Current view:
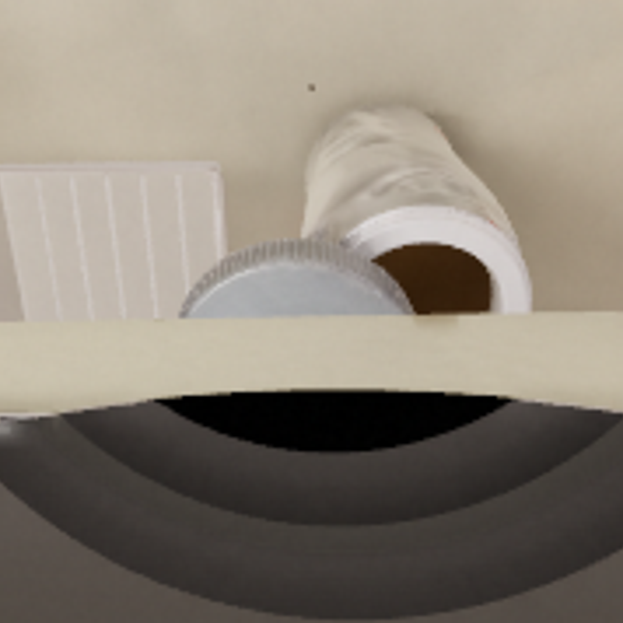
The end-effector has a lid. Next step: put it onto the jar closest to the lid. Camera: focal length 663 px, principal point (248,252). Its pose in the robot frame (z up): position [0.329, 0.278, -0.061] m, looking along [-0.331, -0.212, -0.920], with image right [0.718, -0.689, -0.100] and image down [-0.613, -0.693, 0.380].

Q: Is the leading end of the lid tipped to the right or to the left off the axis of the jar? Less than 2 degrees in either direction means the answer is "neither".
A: neither
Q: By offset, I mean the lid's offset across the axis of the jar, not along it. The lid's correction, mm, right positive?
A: 26 mm
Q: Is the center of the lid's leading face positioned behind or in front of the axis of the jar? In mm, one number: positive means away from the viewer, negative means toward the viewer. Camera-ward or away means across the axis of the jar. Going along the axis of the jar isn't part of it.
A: 3
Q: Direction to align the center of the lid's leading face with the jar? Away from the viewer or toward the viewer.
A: Toward
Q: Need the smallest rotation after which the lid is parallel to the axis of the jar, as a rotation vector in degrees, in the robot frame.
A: [-3, 1, 0]
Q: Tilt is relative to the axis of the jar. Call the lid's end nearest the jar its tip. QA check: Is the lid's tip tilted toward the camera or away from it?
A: The tip is tilted 3° toward the camera.
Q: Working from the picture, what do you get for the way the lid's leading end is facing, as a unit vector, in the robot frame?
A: [0.02, 0.04, -1.00]
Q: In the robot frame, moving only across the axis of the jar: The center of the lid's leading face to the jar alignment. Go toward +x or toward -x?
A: +x
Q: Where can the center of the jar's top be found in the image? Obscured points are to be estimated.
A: (420,317)
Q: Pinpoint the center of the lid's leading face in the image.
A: (296,347)
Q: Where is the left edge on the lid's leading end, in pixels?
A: (178,357)
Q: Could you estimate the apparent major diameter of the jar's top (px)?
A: 217
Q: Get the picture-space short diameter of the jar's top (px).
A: 186
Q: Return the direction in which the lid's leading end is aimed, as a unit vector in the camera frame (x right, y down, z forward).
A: [0.09, -0.43, 0.90]
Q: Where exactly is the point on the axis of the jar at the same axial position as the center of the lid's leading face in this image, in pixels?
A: (423,326)
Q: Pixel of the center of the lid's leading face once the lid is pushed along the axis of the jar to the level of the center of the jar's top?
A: (296,339)
